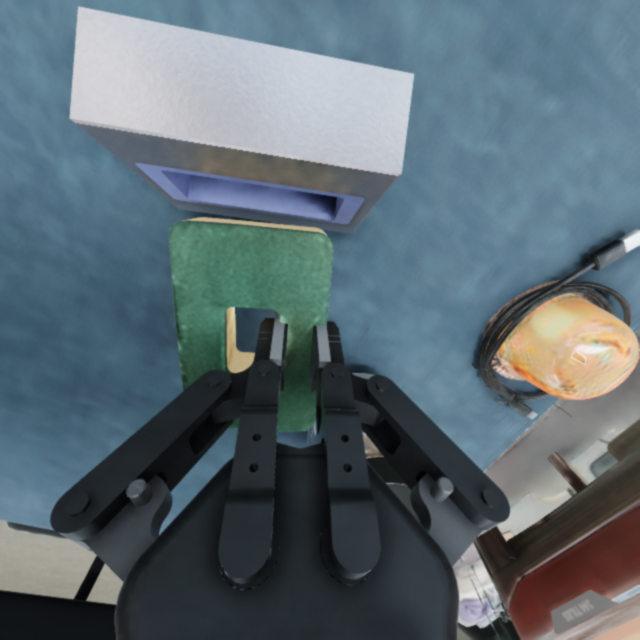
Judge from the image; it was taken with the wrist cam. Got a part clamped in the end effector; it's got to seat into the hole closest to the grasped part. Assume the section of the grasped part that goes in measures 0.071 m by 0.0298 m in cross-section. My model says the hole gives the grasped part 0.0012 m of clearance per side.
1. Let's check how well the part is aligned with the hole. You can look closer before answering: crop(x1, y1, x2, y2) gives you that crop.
crop(80, 110, 410, 440)
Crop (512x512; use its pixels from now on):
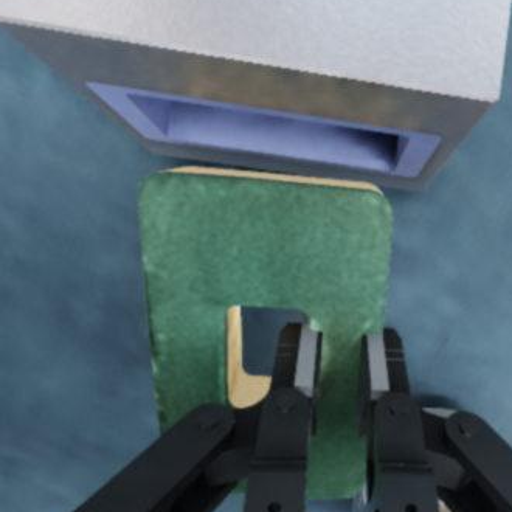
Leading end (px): [275, 176]
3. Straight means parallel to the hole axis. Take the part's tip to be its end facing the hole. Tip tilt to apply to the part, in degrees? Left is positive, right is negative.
-5°
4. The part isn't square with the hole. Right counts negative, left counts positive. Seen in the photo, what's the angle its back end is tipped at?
-5°
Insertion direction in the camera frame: [0.12, -0.99, -0.04]
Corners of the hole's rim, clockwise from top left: [122, 92], [410, 136], [394, 171], [168, 138]
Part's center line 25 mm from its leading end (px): [274, 258]
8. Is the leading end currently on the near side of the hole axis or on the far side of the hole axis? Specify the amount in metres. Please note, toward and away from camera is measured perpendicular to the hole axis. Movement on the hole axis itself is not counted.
0.0034 m to the far side
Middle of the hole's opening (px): [278, 137]
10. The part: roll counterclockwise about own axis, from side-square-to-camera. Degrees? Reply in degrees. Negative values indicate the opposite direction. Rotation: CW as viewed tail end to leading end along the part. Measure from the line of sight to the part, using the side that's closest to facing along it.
+7
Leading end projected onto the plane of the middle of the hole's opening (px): [279, 142]
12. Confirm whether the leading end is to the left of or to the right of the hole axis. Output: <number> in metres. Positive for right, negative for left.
+0.0005
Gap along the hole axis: 0.0104 m
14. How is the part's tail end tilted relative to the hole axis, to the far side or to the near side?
Far side
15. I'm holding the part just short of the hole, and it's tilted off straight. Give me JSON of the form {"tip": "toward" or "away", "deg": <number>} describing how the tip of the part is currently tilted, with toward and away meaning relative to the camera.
{"tip": "toward", "deg": 18}
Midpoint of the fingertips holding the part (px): [340, 343]
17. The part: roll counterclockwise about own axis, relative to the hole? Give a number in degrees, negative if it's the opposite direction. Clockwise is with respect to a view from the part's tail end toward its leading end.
-1
